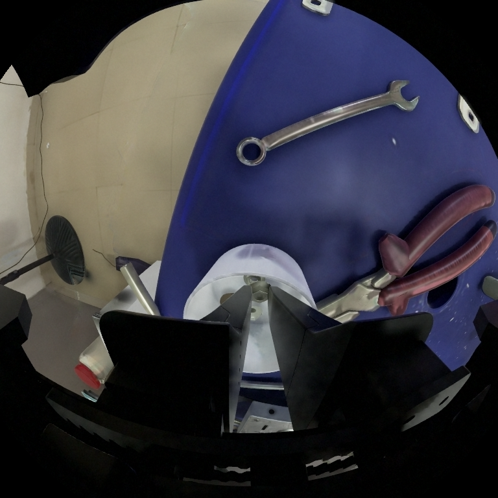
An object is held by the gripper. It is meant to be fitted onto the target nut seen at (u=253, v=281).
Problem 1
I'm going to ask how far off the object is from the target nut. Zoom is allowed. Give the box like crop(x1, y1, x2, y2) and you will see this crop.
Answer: crop(230, 230, 330, 330)
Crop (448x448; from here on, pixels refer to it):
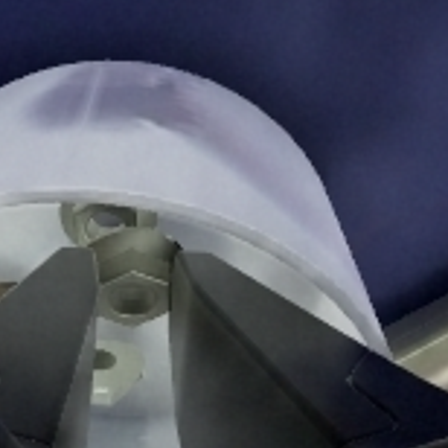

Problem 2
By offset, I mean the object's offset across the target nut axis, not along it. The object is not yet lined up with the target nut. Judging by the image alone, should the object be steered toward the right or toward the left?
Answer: Toward the left

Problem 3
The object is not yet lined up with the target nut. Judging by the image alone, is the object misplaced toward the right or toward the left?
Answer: Toward the right

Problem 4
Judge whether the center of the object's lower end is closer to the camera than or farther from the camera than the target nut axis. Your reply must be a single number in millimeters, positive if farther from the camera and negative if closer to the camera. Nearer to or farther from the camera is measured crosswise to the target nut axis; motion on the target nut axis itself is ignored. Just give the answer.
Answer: -3.6

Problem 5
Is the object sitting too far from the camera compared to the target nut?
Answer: No

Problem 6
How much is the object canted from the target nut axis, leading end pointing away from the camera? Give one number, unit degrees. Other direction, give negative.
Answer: -12.2

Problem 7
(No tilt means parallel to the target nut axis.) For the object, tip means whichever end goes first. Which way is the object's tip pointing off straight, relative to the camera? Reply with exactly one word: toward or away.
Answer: toward

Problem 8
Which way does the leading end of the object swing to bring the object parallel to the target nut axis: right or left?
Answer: Right

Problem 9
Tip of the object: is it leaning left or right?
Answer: Left.
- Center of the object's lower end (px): [131, 268]
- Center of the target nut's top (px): [106, 230]
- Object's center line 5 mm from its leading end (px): [132, 298]
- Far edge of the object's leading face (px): [123, 307]
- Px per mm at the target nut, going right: 7.3
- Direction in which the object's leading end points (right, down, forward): [0.00, -0.55, 0.84]

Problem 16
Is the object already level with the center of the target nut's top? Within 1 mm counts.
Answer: No
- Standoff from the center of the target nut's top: 14.8 mm
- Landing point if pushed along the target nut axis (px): [137, 211]
